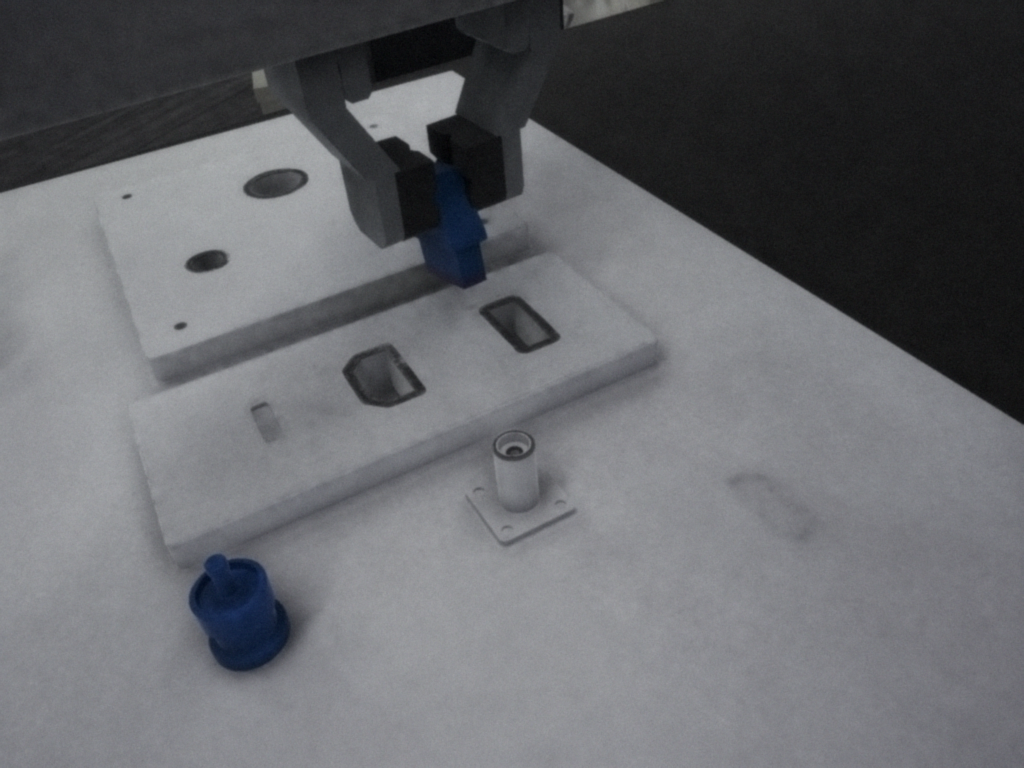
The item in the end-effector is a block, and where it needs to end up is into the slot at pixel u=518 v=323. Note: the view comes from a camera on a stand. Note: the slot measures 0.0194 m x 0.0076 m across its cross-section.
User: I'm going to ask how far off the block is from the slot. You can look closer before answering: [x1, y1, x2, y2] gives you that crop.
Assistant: [310, 80, 600, 370]
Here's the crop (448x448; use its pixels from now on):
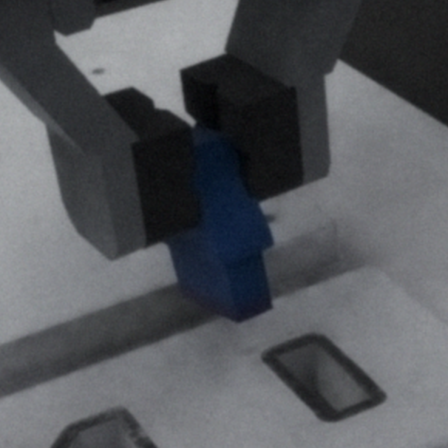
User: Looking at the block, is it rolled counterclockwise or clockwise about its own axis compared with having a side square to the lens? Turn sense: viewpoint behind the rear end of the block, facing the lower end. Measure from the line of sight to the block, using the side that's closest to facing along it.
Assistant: Counterclockwise
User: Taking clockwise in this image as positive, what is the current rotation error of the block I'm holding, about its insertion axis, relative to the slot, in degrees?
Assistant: -6.9°
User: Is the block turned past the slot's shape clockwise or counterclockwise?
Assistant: counterclockwise
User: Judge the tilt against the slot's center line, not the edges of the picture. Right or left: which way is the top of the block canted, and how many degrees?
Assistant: Left, 4.9 degrees
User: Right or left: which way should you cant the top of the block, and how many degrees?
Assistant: Right, 4.9 degrees
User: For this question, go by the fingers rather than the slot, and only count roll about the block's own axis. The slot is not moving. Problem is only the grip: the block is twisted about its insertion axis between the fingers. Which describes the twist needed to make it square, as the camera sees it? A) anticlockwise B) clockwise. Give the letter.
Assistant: B
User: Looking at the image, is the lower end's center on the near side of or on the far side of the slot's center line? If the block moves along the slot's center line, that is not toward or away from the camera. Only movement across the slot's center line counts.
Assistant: Far side
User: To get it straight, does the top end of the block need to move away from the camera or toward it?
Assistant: Toward
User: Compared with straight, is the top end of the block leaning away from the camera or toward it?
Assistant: Away
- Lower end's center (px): (226, 302)
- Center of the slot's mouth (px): (322, 375)
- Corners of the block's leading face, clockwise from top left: (181, 297), (214, 283), (274, 308), (238, 324)
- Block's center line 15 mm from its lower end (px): (205, 213)
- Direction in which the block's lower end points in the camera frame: [0.18, 0.85, 0.50]
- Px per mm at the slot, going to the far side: 3.6
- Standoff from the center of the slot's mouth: 12.0 mm
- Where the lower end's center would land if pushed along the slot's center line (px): (235, 364)
